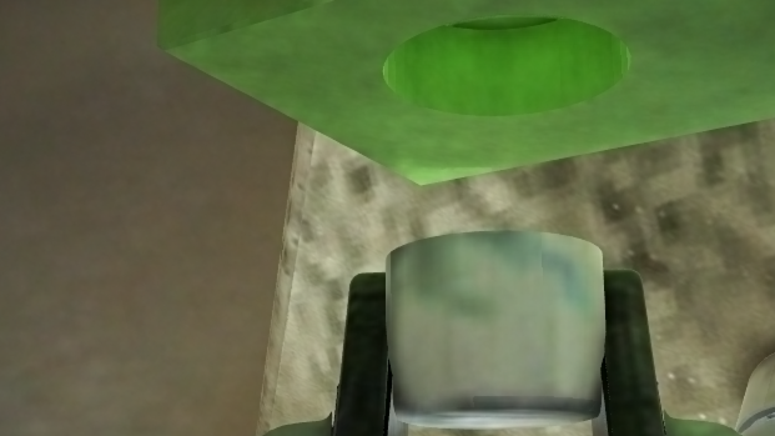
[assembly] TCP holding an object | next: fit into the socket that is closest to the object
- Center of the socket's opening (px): [505, 70]
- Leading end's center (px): [493, 259]
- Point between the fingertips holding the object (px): [497, 310]
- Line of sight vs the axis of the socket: 67 degrees
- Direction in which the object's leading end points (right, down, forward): [-0.01, -0.97, 0.24]
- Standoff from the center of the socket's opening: 21.6 mm
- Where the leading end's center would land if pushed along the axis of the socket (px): [488, 117]
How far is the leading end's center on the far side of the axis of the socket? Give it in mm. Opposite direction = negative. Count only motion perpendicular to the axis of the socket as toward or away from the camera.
16.5
